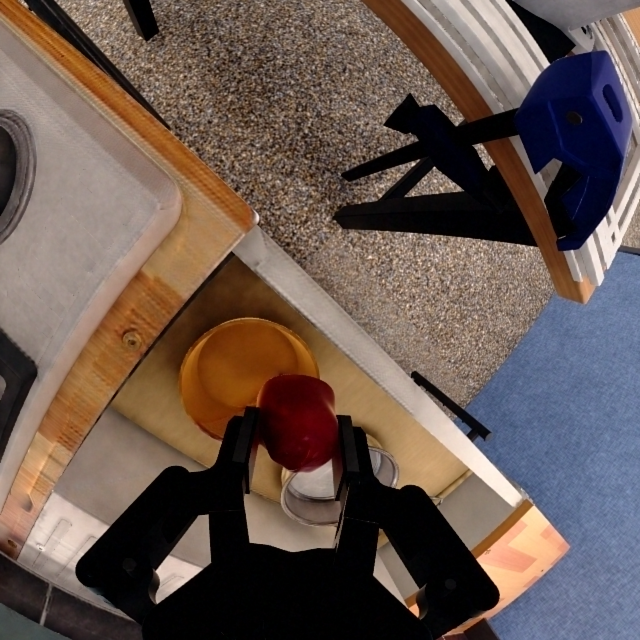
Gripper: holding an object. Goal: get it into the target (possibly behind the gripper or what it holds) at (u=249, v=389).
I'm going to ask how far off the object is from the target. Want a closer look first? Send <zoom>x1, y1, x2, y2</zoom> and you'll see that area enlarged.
<zoom>160, 270, 490, 600</zoom>
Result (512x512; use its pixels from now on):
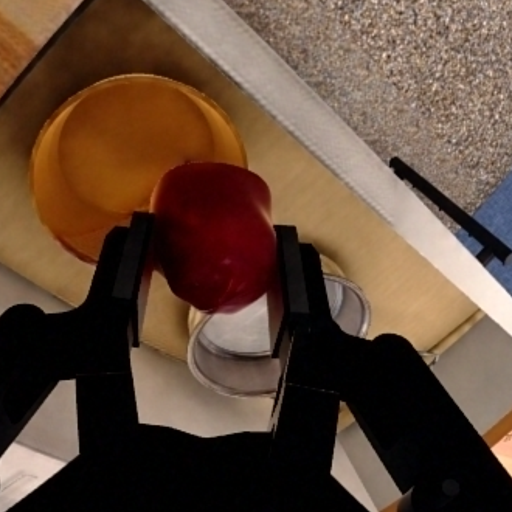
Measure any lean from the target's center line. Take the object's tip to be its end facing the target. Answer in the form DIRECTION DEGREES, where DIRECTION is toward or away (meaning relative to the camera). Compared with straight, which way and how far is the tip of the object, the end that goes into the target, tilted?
toward 9
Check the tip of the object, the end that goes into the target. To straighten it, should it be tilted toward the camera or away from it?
Away from it
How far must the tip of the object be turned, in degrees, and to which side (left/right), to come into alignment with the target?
7 degrees, left
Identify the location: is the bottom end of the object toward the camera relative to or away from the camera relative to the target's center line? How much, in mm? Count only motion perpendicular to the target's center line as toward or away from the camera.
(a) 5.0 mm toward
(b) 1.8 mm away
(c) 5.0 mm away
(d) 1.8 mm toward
c
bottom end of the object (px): (209, 206)
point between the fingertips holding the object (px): (212, 252)
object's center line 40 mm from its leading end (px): (223, 296)
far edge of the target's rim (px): (164, 267)
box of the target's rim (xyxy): [34, 82, 243, 268]
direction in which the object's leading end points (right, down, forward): [-0.16, -0.44, 0.88]
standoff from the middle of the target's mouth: 18.2 mm
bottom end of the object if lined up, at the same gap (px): (143, 210)
